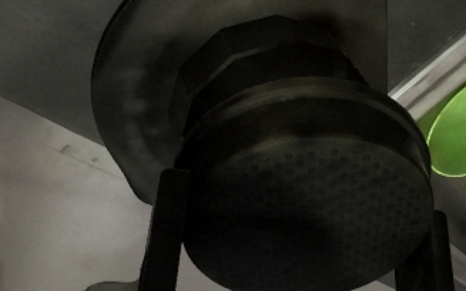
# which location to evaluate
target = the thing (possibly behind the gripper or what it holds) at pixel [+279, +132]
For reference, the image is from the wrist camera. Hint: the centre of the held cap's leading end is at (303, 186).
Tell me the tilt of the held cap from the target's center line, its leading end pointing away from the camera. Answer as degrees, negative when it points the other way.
6
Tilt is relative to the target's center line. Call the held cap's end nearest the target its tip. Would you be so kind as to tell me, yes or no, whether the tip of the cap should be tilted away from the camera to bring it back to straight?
No
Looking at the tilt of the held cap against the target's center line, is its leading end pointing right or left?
right
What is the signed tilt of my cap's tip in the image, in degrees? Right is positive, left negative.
11°
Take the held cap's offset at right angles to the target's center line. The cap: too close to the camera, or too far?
Too far
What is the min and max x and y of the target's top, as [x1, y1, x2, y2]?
[175, 40, 369, 201]
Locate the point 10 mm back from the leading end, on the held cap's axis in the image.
(308, 211)
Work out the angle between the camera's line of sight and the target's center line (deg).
43
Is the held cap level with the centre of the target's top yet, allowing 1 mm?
no
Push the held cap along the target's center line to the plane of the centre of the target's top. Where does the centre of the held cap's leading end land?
(282, 140)
